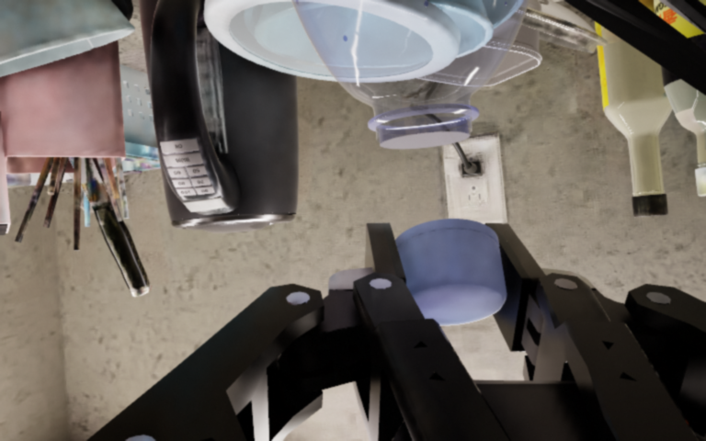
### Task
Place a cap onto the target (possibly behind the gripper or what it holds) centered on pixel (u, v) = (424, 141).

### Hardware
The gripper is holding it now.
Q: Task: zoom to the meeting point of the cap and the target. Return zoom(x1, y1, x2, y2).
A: zoom(280, 110, 560, 390)
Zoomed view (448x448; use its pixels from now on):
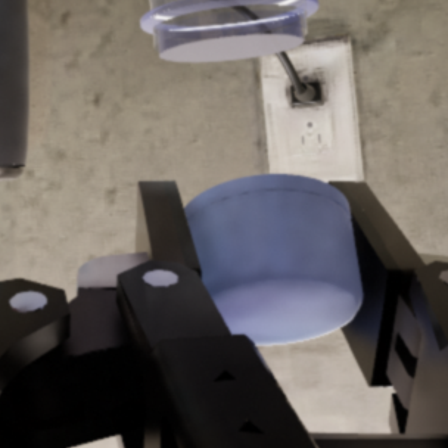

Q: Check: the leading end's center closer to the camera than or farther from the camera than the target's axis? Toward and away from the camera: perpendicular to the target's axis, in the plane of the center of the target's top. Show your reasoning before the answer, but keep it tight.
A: Leading end at [262, 218], target at [230, 49]
Gap along the axis ≈ 29.7 mm
Pushed straight on, it lands at [248, 53]
Its miss has a component of 5.4 px farther from the camera
Scale that way ≈ 0.91 px/mm
Offset = 5.4 / 0.91 = 5.9 mm
=> farther

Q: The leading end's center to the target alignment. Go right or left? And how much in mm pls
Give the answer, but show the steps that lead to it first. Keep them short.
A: Leading end at [262, 218], target at [230, 49]
Gap along the axis ≈ 29.7 mm
Pushed straight on, it lands at [248, 53]
Its miss has a component of 17.1 px right
Scale that way ≈ 5.74 px/mm
Offset = 17.1 / 5.74 = 3.0 mm
=> 3.0 mm left

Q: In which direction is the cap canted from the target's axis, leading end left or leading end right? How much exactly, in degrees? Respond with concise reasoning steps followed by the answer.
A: Leading end at [262, 218]
10 mm back along its center line: [269, 269]
If it were straight, that would be at [267, 274]
The difference has a component of 1.4 px right
At about 5.79 px/mm, that's 1.4 / 5.79 = 0.2 mm
Its rear end leans asin(0.2 / 10) = 1° that way, so its leading end points left
=> 1° left

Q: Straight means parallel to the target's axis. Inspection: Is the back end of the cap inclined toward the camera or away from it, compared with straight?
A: The back end is inclined 30° toward the camera.

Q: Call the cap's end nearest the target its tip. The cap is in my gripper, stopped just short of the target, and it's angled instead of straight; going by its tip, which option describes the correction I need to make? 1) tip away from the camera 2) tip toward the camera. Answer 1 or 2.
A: 2

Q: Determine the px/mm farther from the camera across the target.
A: 0.9

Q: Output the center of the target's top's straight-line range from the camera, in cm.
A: 15.8 cm

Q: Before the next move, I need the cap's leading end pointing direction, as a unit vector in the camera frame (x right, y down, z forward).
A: [-0.02, -0.85, 0.53]
